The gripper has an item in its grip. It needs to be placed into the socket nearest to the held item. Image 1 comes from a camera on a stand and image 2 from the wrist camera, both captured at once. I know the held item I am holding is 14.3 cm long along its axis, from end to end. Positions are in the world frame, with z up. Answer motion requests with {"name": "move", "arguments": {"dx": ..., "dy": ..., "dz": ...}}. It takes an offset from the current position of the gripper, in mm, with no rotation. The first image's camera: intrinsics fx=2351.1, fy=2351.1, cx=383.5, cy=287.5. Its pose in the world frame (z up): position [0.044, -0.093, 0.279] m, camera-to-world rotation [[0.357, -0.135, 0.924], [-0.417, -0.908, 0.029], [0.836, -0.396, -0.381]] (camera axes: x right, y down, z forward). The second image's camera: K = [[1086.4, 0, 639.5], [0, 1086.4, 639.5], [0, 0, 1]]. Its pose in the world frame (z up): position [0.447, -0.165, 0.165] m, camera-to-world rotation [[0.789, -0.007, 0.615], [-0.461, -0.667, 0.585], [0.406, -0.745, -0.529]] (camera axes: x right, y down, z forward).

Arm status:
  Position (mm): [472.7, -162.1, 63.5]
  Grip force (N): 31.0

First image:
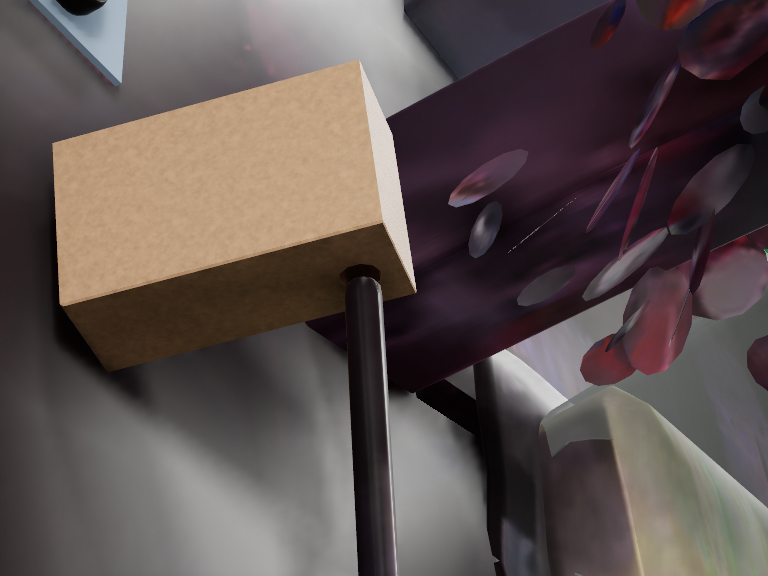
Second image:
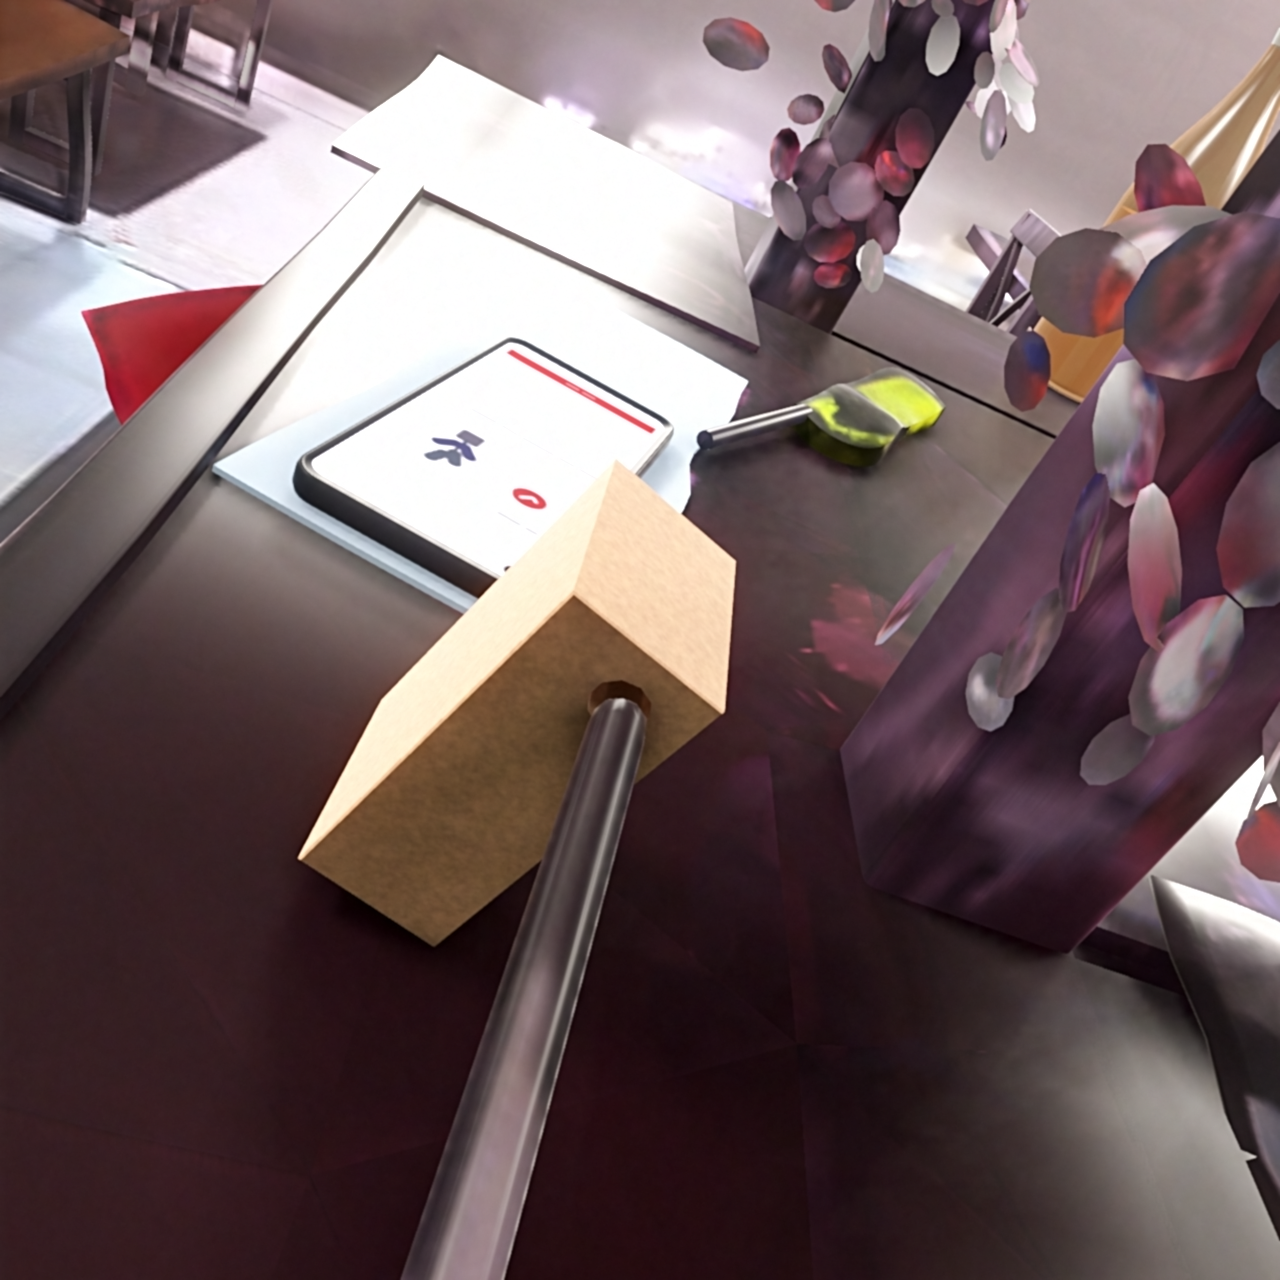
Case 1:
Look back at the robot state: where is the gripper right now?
[472.7, -162.1, 63.5]

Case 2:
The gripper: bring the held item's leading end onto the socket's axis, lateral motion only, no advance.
{"name": "move", "arguments": {"dx": -0.5, "dy": 0.4, "dz": -0.1}}

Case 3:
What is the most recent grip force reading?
31.0 N
